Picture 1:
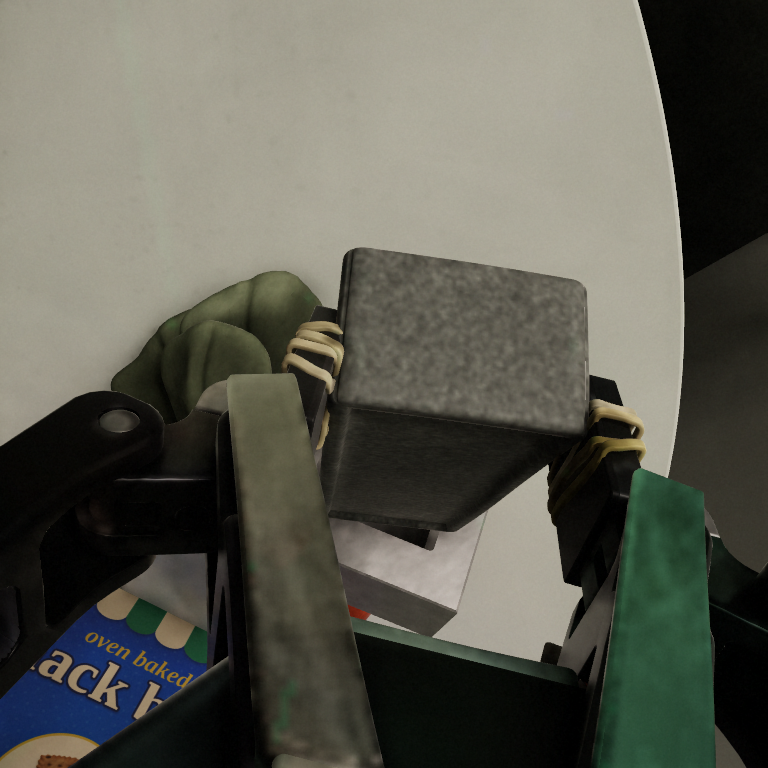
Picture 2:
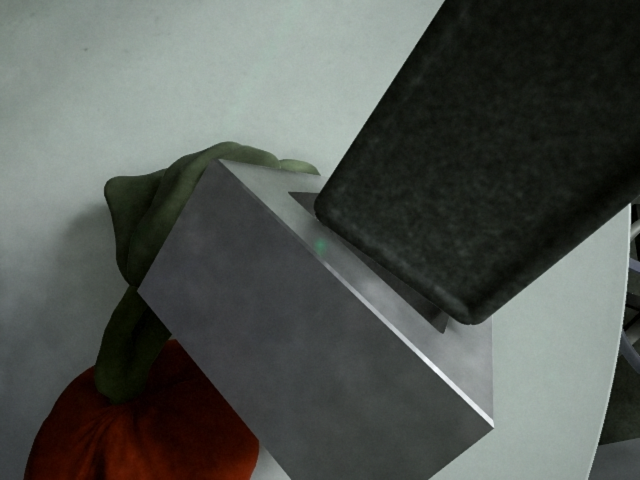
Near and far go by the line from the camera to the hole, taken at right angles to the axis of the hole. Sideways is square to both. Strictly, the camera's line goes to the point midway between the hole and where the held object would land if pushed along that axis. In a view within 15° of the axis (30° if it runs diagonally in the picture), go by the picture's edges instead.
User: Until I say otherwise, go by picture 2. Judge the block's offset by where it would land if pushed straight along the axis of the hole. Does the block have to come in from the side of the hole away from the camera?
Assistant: No

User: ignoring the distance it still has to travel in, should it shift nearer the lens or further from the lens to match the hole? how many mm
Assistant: further from the lens, 0.7 mm

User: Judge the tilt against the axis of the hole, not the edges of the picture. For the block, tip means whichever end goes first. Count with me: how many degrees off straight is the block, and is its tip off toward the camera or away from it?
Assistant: 10.1 degrees, away from the camera.

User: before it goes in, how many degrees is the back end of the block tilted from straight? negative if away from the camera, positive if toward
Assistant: +10.1°

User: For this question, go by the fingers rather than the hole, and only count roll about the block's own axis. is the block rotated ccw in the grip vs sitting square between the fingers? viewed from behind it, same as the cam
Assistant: yes

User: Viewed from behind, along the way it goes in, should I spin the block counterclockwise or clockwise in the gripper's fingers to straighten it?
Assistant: clockwise

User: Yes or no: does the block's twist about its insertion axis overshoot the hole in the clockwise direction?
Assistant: No

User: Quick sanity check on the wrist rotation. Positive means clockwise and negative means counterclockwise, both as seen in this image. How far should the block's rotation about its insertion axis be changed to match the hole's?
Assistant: 15.5°

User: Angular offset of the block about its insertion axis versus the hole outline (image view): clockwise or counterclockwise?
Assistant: counterclockwise

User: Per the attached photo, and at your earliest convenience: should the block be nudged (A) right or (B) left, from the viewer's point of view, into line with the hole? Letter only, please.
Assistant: B

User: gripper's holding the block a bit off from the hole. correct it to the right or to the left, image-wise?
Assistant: to the left

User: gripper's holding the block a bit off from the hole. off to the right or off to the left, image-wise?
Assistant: to the right
